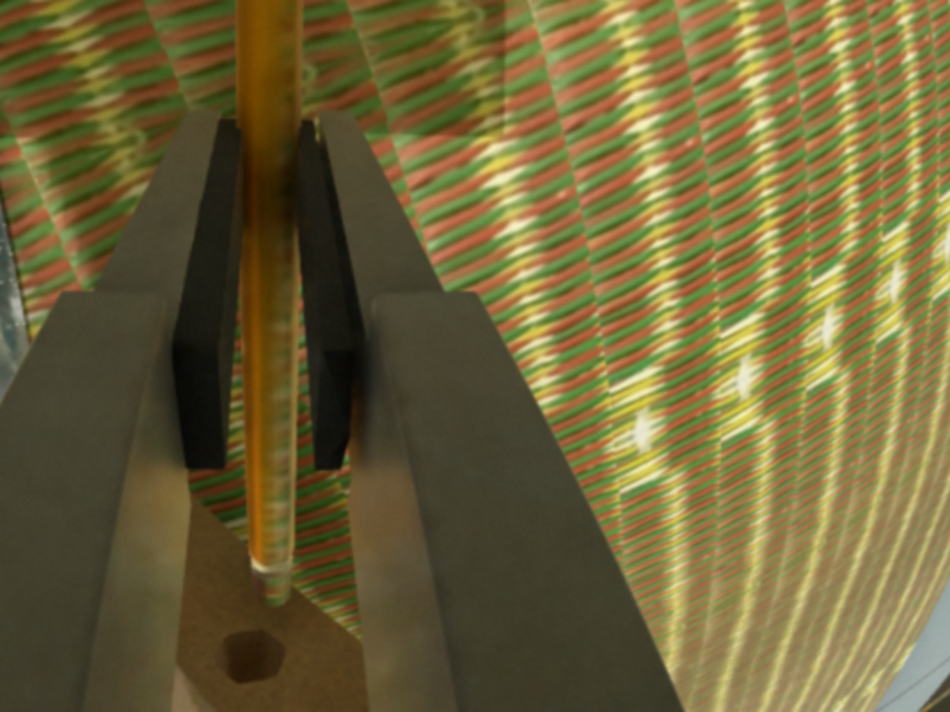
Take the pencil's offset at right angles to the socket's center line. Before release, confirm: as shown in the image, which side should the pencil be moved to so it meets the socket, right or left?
Left
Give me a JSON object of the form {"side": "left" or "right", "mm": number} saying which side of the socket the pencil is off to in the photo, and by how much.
{"side": "right", "mm": 4.5}
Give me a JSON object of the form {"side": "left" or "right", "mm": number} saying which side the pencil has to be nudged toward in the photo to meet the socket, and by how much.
{"side": "left", "mm": 4.5}
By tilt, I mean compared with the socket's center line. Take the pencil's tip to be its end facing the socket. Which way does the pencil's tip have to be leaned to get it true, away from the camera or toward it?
Toward
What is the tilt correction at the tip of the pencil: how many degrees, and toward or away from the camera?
4° toward the camera
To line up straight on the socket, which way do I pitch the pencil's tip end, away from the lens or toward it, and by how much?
Toward the lens, 4°
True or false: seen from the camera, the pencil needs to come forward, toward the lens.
True
